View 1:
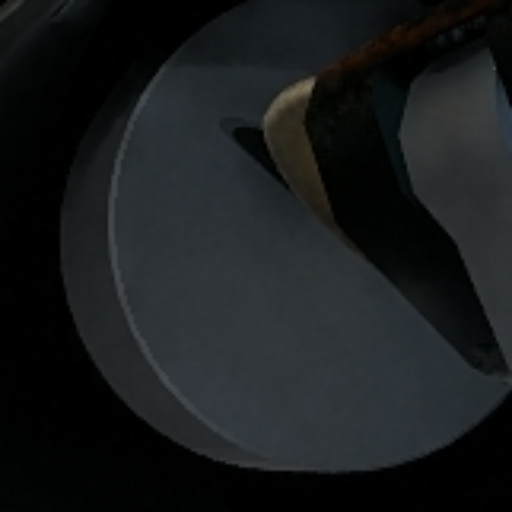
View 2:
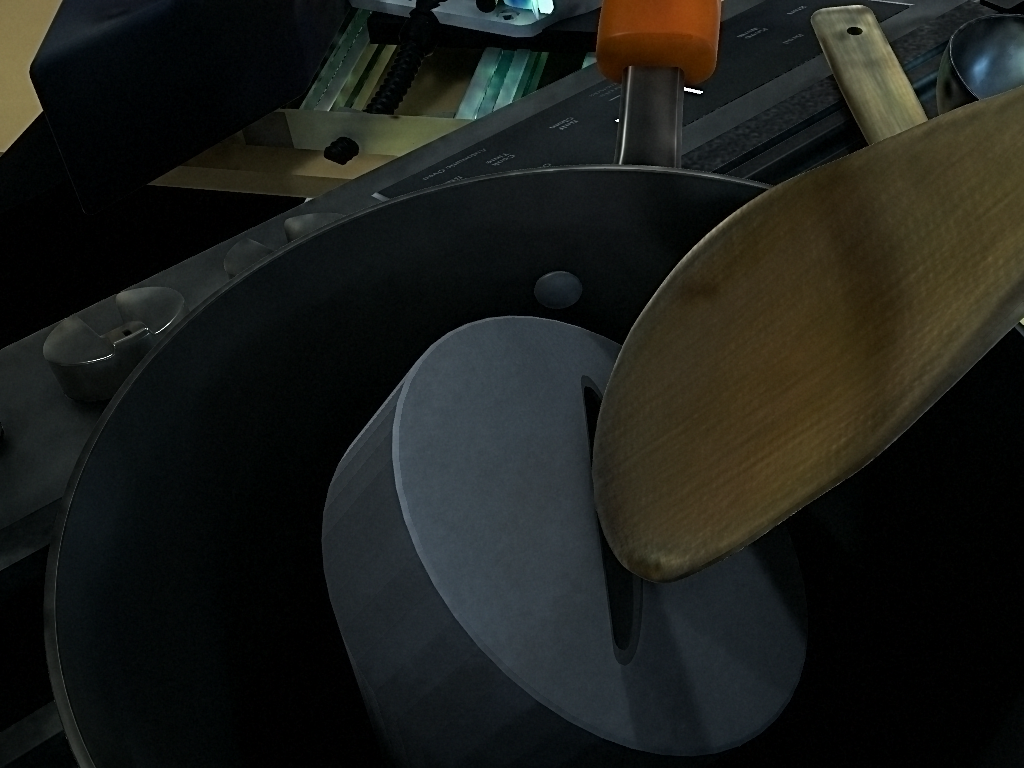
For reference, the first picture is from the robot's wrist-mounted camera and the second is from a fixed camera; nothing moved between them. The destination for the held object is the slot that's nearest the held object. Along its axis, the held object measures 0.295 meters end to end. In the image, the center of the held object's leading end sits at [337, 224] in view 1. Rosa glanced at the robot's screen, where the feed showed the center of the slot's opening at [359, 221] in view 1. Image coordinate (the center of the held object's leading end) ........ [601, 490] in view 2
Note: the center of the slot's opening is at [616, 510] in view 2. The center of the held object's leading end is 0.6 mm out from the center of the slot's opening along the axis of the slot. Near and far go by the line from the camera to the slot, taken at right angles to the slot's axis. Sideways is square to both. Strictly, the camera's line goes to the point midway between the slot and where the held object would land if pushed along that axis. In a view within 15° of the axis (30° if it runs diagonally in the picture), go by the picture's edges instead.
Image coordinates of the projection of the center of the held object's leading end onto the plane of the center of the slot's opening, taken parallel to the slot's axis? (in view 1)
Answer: [336, 225]

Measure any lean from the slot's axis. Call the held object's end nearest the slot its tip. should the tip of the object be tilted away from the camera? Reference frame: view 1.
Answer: yes

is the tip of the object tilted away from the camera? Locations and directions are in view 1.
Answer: no

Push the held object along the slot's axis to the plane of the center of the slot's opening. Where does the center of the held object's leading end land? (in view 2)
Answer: [600, 492]

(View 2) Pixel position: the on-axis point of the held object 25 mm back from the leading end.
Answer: [692, 424]

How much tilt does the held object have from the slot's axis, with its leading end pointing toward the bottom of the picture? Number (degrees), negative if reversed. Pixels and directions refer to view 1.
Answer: 1

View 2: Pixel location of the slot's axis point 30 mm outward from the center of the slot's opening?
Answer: [717, 422]

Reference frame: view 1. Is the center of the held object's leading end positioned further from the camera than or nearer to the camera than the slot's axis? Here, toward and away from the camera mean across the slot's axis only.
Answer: Nearer

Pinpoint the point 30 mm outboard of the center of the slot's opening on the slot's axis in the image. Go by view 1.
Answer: [431, 204]

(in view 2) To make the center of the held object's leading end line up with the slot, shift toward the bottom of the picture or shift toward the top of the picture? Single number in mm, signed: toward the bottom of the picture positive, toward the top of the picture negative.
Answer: 4.6
